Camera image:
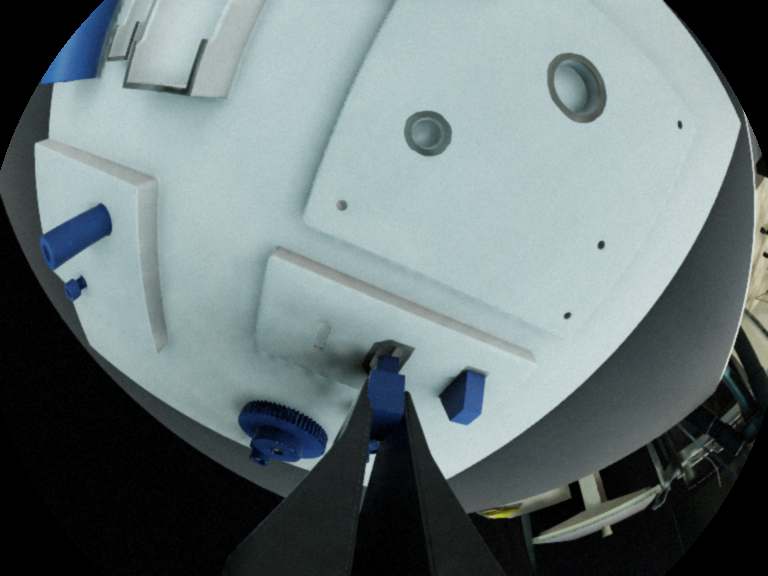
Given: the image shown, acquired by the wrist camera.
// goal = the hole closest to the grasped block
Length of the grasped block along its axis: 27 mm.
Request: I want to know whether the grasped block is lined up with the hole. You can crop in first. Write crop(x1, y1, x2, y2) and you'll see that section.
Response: crop(340, 300, 470, 430)
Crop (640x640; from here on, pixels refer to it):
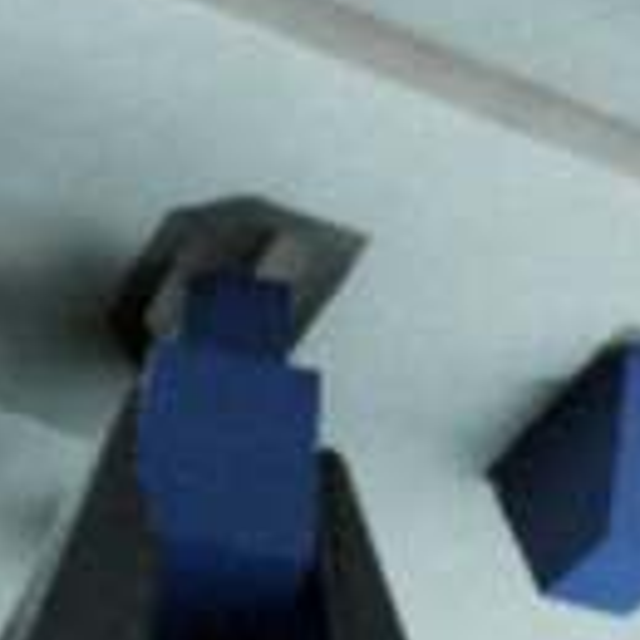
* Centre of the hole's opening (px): (222, 300)
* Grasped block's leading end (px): (220, 342)
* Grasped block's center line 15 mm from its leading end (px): (203, 489)
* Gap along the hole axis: 0.003 m
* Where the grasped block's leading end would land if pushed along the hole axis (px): (223, 316)

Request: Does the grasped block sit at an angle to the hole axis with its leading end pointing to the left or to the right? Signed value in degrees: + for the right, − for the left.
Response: 0

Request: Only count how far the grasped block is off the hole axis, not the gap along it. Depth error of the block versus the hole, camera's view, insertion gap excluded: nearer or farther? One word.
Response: farther

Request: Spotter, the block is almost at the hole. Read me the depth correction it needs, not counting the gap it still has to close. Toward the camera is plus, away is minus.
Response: +2 mm
